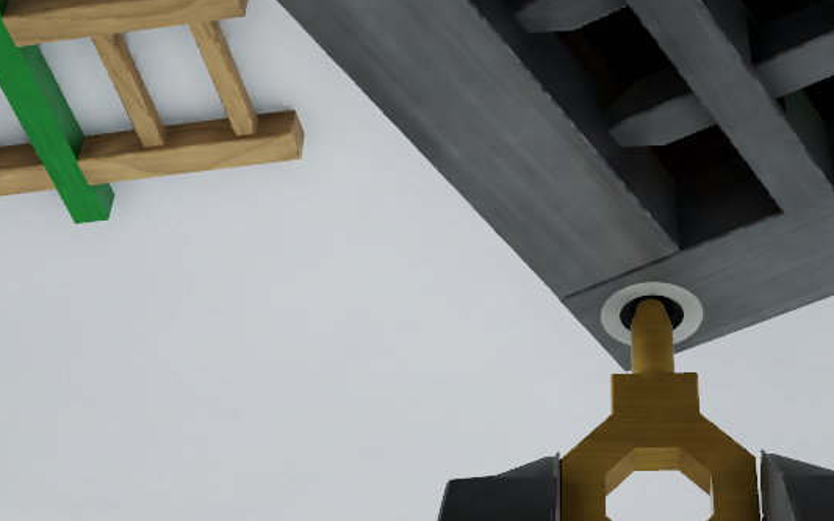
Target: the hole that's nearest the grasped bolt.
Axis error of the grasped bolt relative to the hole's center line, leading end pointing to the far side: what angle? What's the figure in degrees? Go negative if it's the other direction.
-4
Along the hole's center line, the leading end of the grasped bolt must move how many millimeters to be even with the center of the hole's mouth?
1 mm
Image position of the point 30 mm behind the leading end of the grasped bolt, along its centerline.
(658, 488)
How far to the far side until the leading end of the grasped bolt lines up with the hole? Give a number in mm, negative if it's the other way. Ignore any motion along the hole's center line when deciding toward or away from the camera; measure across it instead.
3
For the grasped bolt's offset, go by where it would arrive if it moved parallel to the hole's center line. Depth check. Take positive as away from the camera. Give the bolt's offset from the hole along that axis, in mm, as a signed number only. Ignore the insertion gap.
-3
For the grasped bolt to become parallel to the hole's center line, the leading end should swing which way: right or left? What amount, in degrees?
left, 1 degree
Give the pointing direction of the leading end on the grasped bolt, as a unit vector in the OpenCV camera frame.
[-0.01, -0.75, 0.67]
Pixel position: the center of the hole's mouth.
(651, 315)
